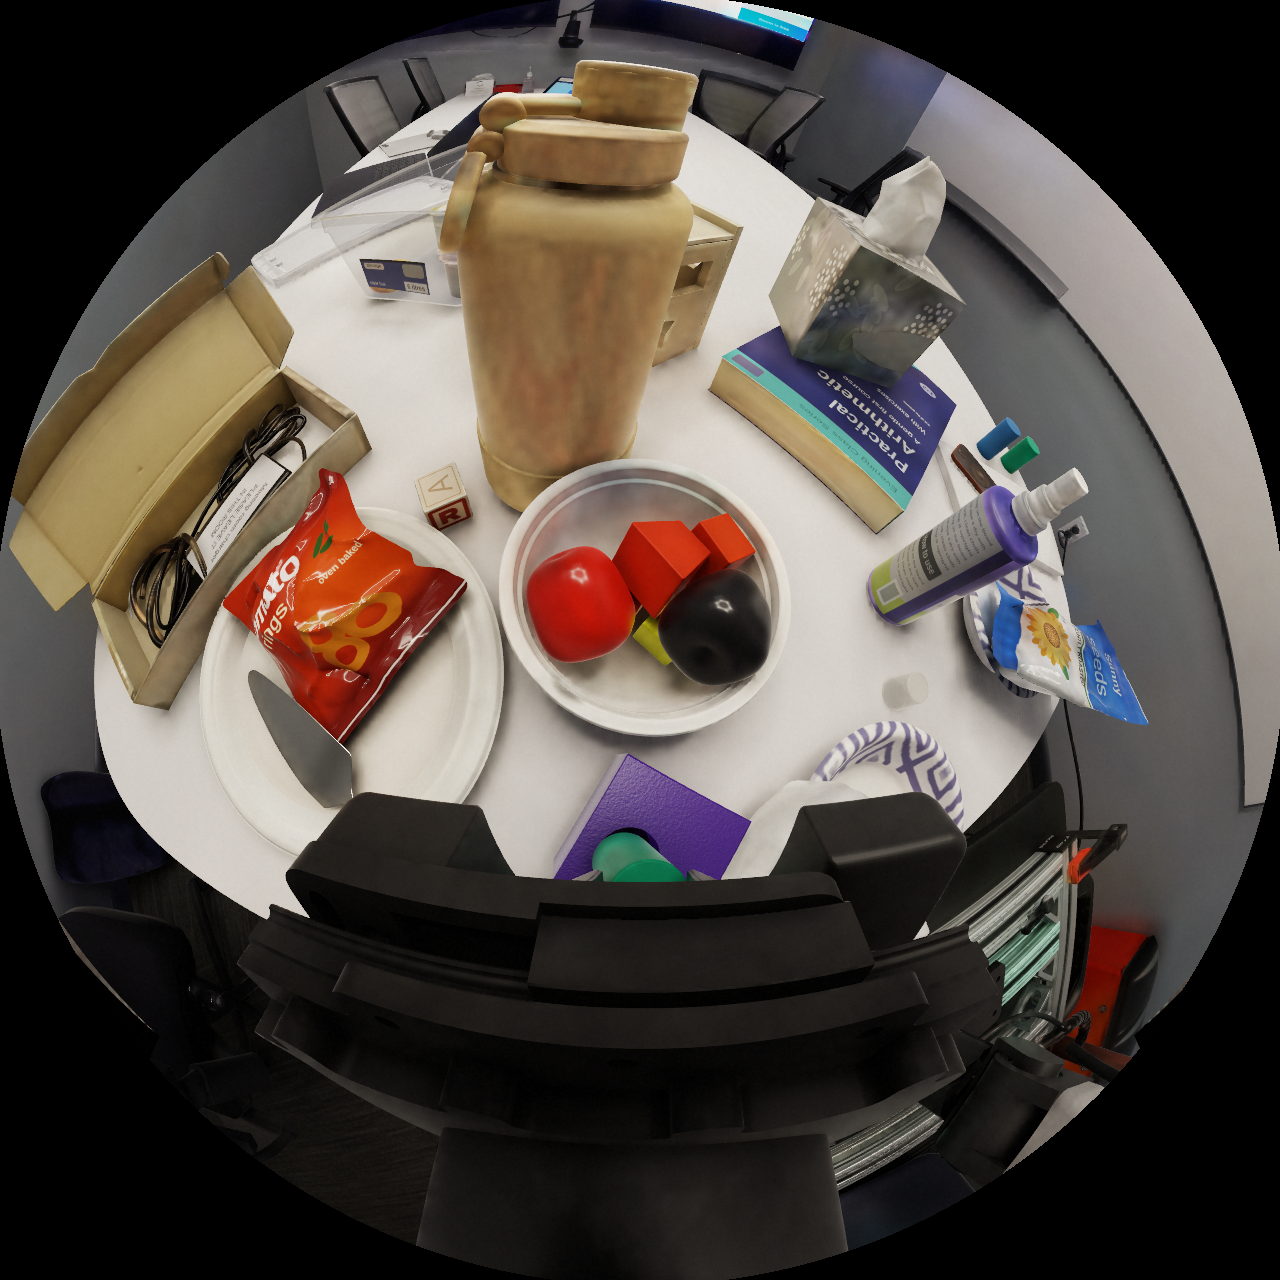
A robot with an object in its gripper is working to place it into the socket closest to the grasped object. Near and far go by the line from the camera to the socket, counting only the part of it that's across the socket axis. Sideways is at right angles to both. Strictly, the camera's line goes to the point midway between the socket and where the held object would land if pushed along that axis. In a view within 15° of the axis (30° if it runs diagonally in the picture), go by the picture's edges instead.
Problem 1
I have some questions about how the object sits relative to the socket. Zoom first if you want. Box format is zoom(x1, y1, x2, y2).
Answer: zoom(530, 780, 670, 920)
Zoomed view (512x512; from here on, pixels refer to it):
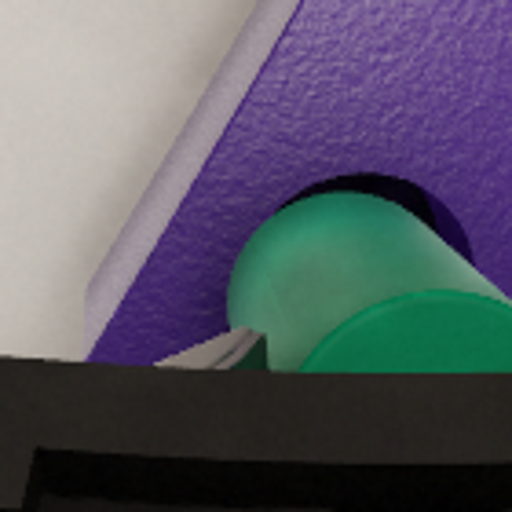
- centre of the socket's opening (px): [361, 284]
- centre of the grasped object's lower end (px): [340, 299]
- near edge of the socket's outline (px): [298, 190]
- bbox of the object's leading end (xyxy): [227, 191, 451, 404]
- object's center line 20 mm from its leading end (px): [366, 337]
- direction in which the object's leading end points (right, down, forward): [-0.18, 0.26, 0.95]
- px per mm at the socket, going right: 7.7
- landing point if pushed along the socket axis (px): [339, 297]
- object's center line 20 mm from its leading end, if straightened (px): [364, 336]
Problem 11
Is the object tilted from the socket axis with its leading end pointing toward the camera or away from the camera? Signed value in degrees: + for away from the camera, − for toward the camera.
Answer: -1
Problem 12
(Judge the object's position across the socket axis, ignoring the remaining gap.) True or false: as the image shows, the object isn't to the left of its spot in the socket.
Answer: False
